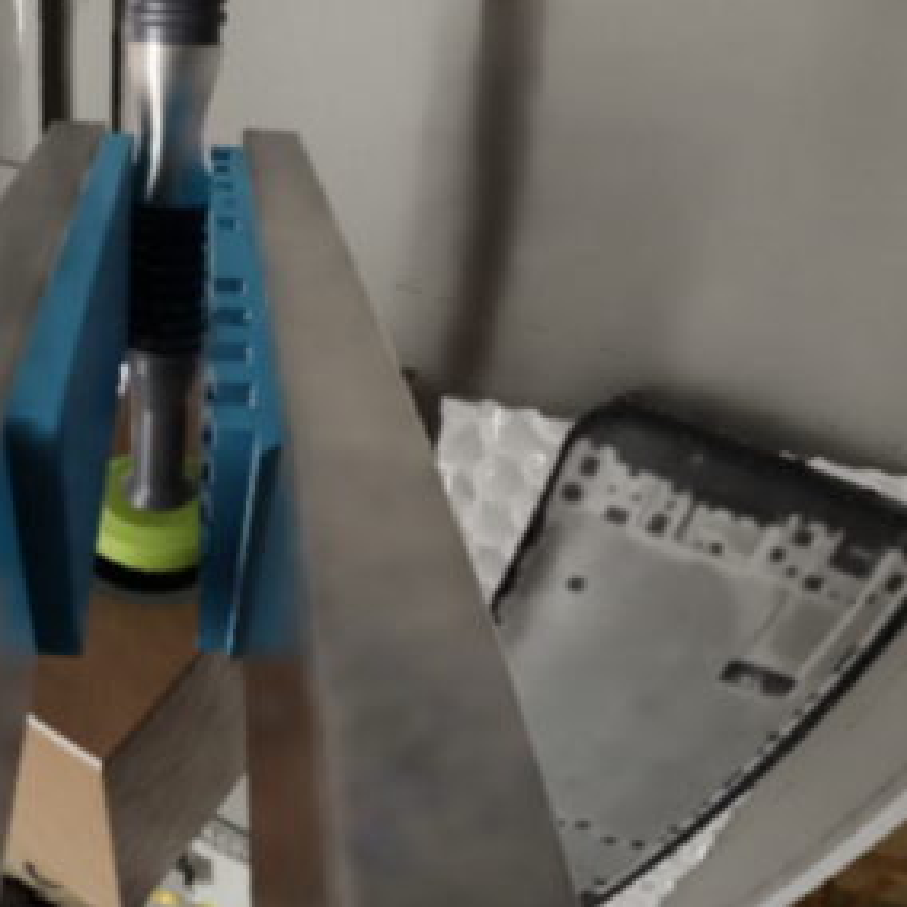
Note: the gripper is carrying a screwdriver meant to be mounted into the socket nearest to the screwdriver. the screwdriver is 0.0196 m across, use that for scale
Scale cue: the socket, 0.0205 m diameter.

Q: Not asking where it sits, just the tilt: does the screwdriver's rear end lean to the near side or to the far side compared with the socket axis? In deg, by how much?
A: 3 degrees to the far side
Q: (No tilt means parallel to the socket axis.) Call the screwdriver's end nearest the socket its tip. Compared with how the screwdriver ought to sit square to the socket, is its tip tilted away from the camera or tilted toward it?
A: Toward it
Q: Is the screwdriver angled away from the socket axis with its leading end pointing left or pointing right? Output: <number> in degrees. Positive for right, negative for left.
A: -1
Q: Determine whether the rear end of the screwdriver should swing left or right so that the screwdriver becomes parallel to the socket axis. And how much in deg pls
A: 1 degree left
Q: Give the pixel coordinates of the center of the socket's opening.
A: (153, 534)
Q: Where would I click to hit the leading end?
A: (157, 522)
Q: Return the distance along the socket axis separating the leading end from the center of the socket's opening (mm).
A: 1.9
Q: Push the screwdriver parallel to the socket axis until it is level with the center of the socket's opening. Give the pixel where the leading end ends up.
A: (156, 532)
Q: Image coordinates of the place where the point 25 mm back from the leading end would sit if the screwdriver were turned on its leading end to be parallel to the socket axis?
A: (158, 357)
